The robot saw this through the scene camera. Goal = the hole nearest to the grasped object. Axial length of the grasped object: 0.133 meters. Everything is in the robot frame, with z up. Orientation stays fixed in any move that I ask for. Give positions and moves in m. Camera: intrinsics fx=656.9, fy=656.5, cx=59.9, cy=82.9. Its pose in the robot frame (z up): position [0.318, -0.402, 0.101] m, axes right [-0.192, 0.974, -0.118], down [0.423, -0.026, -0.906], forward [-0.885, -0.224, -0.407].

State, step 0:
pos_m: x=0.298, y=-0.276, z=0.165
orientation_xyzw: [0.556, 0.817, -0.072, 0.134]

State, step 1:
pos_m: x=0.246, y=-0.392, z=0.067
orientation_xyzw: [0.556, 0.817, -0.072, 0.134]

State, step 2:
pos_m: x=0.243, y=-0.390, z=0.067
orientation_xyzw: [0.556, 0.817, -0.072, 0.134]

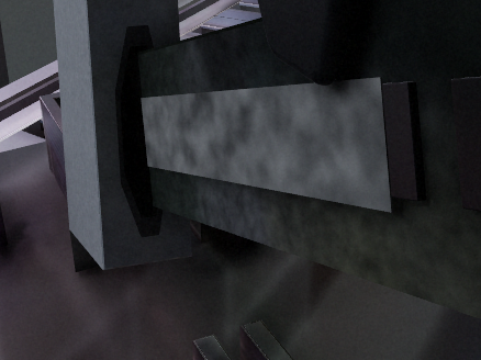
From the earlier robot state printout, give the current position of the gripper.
x=0.243, y=-0.390, z=0.067

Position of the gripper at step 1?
x=0.246, y=-0.392, z=0.067

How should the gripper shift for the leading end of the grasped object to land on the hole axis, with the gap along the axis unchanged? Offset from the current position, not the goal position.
x=0.000, y=0.000, z=-0.001
